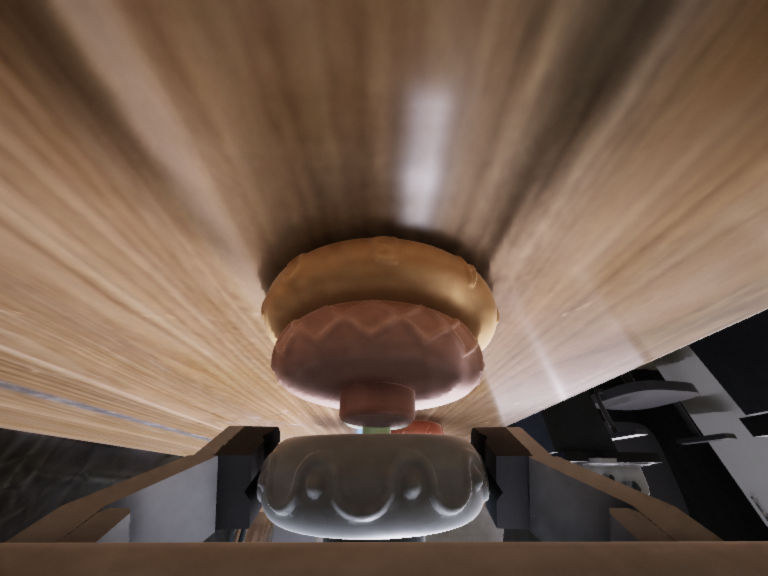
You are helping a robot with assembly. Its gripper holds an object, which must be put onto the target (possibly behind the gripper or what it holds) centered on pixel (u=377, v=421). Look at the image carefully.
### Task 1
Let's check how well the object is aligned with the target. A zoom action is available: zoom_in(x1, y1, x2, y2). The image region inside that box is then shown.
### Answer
zoom_in(250, 266, 560, 576)
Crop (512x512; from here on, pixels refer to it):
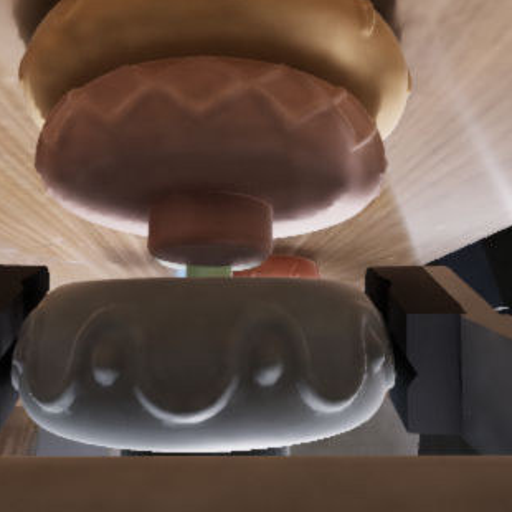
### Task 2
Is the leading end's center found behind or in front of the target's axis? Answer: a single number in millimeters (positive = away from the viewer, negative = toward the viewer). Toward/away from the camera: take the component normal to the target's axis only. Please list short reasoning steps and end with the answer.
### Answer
Leading end at (206, 284), target at (209, 256)
Gap along the axis ≈ 5.4 mm
Pushed straight on, it lands at (207, 251)
Its miss has a component of 5.0 px toward the viewer
Scale that way ≈ 1.05 px/mm
Offset = 5.0 / 1.05 = 4.8 mm
Answer: -4.8
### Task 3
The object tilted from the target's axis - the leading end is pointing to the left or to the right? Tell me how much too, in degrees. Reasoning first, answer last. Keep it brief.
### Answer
Leading end at (206, 284)
20 mm back along its center line: (205, 430)
If it were straight, that would be at (202, 432)
The difference has a component of 2.9 px to the right
At about 6.34 px/mm, that's 2.9 / 6.34 = 0.5 mm
Its back end leans asin(0.5 / 20) = 1° that way, so its leading end points to the left
Answer: 1° left
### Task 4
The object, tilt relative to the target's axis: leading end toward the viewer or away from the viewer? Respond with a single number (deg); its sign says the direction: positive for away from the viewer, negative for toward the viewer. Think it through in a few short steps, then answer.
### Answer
Leading end at (206, 284)
20 mm back along its center line: (205, 430)
If it were straight, that would be at (202, 432)
The difference has a component of 1.5 px away from the viewer
At about 0.83 px/mm, that's 1.5 / 0.83 = 1.8 mm
Its back end leans asin(1.8 / 20) = 5° that way, so its leading end points toward the viewer
Answer: -5
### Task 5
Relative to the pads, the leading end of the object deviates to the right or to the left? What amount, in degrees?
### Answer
1° left
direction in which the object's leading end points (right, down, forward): [-0.01, -0.83, 0.55]
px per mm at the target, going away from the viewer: 1.0
